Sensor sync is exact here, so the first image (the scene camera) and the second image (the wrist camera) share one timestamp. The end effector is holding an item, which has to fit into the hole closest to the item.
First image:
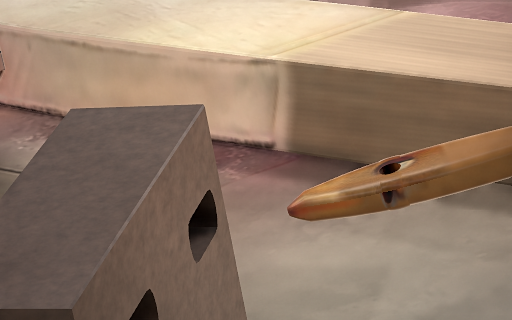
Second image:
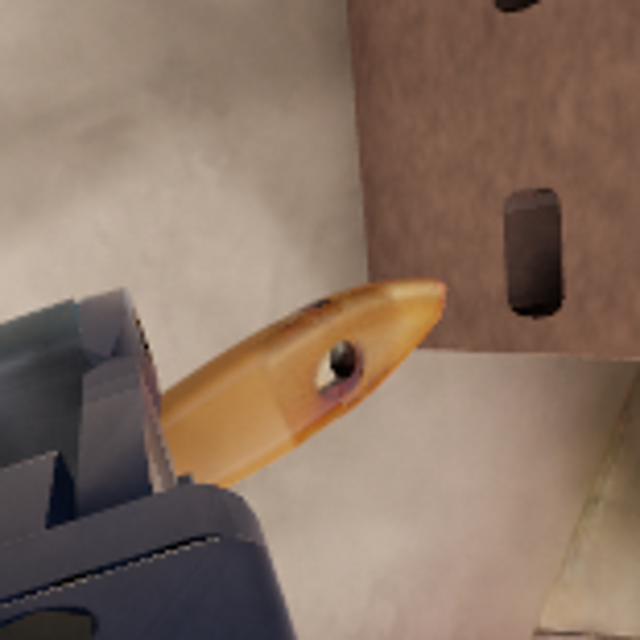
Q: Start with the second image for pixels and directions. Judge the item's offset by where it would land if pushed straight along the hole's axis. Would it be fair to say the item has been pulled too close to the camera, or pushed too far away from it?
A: pulled

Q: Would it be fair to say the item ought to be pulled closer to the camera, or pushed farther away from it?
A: pushed

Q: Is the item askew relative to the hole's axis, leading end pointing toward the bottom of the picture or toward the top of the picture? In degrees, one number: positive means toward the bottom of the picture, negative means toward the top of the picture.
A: -15

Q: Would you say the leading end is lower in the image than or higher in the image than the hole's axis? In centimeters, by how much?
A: 0.31 cm lower

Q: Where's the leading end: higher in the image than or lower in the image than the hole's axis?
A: Lower

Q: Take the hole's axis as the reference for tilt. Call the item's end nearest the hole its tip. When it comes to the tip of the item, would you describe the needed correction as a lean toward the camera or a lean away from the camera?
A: Toward

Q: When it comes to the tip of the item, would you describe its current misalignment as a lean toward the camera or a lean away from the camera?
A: Away
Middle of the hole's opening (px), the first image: (203, 226)
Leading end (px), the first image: (288, 211)
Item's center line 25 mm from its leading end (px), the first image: (371, 189)
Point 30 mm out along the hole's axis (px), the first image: (300, 224)
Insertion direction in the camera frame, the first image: [-0.95, 0.02, 0.32]
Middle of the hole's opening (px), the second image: (532, 253)
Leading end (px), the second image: (440, 287)
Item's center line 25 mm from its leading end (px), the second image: (350, 343)
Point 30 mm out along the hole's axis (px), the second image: (411, 275)
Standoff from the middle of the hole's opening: 2.59 cm
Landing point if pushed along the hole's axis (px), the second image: (544, 267)
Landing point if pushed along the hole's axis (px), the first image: (204, 212)

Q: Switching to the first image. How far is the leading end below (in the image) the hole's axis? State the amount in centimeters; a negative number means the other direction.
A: -0.38
